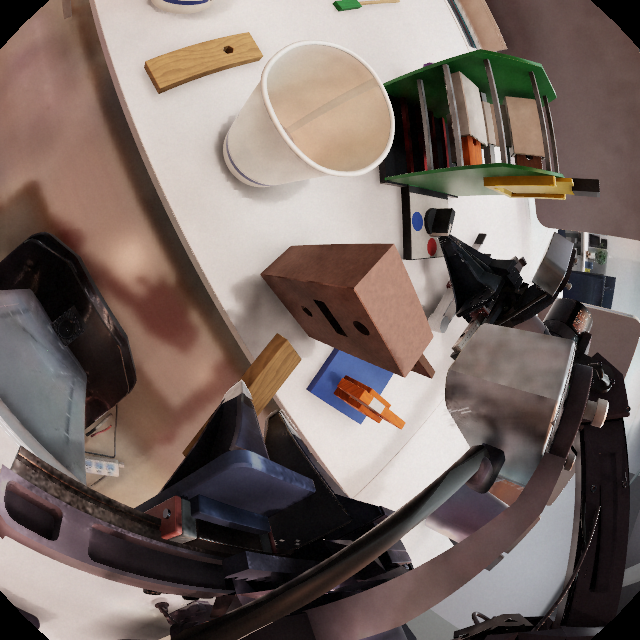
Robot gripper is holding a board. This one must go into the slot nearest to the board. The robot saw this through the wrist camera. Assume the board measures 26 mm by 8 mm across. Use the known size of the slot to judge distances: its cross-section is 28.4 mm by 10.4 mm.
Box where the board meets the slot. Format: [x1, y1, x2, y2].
[200, 250, 400, 450]
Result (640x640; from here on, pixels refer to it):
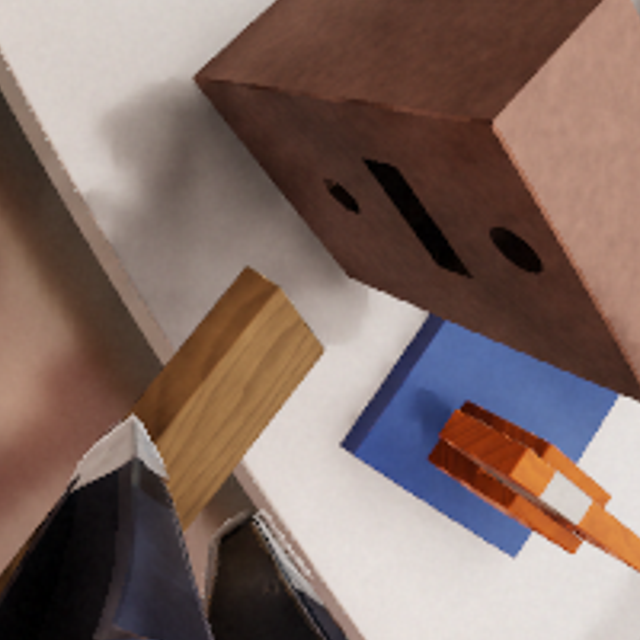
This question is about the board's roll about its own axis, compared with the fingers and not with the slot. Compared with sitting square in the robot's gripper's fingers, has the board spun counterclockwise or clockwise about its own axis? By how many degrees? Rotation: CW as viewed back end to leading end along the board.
clockwise, 27°
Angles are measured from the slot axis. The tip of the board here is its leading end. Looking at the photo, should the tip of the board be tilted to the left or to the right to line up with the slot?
To the right.
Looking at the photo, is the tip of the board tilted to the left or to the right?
To the left.
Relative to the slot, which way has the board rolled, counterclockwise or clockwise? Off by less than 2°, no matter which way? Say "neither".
clockwise
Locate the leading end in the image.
[289, 309]
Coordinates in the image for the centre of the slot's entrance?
[418, 219]
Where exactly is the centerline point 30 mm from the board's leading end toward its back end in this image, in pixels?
[178, 449]
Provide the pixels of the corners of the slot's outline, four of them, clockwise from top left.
[360, 157], [395, 165], [474, 279], [438, 266]
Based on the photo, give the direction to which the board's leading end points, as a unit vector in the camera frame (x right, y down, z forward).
[0.59, -0.75, 0.29]
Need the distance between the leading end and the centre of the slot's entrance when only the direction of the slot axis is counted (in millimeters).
26.8 mm
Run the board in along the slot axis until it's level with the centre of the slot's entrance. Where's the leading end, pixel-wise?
[391, 199]
